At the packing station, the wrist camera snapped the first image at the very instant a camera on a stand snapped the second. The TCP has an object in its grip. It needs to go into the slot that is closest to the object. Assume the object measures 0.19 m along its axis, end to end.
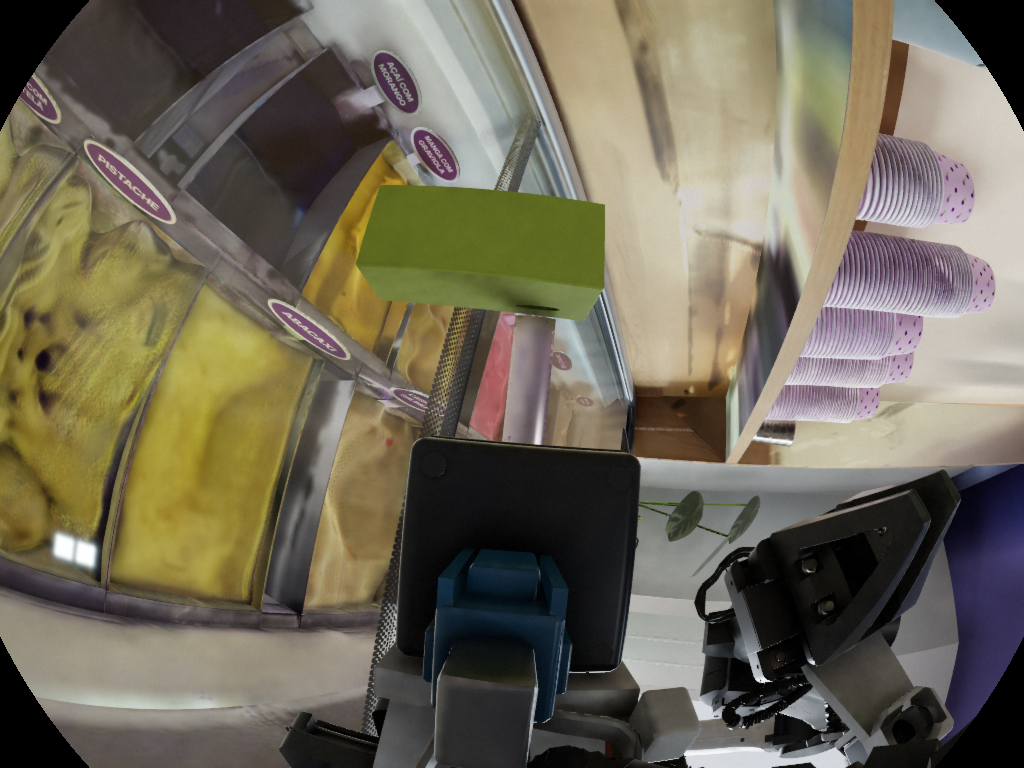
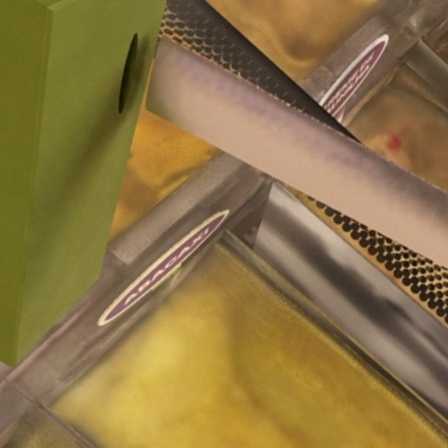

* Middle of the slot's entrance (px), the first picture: (538, 307)
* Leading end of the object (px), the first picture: (535, 317)
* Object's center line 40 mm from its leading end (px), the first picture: (525, 416)
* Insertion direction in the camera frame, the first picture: [0.11, -0.98, 0.19]
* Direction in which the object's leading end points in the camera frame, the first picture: [0.10, -0.99, 0.10]
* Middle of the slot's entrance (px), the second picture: (127, 75)
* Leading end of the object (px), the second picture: (153, 73)
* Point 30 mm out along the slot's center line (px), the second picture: (278, 166)
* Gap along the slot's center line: 2.3 mm
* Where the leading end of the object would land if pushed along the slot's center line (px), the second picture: (142, 66)
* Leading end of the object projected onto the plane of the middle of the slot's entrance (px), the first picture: (536, 312)
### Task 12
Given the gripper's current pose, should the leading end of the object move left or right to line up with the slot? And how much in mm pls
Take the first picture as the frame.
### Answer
Right, 0.6 mm
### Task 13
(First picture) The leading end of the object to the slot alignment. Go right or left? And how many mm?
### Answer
Right, 0.6 mm
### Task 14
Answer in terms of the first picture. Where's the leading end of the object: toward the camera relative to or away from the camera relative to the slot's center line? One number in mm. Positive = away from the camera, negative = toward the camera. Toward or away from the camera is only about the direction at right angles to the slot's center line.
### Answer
+5.0
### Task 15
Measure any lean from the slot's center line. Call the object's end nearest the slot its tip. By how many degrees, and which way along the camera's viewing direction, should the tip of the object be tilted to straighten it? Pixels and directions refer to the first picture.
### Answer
5° away from the camera
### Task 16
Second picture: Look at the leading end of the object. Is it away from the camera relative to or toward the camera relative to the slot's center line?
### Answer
Away
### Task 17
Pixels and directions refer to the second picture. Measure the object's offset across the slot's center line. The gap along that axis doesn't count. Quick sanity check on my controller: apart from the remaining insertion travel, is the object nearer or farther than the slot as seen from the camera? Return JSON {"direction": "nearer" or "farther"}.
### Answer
{"direction": "farther"}
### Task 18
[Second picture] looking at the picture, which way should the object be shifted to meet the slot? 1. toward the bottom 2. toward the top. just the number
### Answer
1
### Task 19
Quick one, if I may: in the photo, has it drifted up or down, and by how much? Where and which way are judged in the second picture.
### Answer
Up, 2.7 mm
